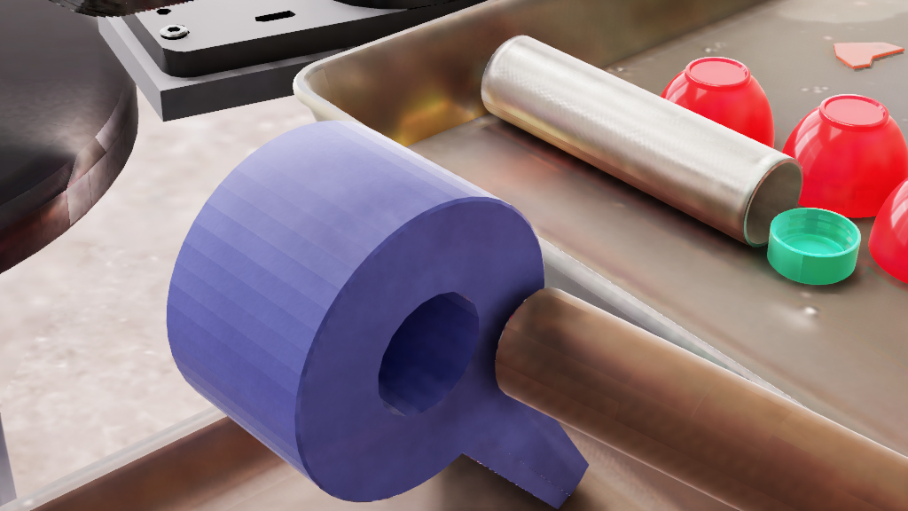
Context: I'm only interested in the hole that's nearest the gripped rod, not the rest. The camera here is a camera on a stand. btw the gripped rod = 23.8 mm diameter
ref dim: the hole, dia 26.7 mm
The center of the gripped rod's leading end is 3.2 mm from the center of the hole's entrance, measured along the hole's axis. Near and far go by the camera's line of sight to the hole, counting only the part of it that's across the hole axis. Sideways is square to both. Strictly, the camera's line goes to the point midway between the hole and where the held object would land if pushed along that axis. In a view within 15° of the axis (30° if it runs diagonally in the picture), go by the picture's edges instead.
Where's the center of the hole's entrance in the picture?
(429,354)
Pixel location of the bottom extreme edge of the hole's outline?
(392,413)
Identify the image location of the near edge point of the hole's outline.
(394,333)
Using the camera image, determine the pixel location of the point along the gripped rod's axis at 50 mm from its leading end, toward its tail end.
(735,440)
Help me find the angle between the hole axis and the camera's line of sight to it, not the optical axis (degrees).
55°
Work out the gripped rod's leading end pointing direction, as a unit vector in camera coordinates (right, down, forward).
[-0.75, -0.35, 0.57]
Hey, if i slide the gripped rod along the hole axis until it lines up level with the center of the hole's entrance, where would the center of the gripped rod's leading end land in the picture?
(515,332)
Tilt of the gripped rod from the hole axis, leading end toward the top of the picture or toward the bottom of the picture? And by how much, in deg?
down, 5°
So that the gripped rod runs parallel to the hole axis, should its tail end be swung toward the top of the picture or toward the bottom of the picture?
down
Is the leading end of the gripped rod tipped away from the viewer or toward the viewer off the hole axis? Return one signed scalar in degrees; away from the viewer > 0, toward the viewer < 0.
-1
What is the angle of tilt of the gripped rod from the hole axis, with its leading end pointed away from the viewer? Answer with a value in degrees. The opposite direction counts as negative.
-1
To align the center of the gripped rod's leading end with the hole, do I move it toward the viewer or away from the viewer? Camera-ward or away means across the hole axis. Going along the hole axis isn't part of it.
toward
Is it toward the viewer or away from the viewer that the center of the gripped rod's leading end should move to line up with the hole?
toward
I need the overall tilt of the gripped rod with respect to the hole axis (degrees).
5°
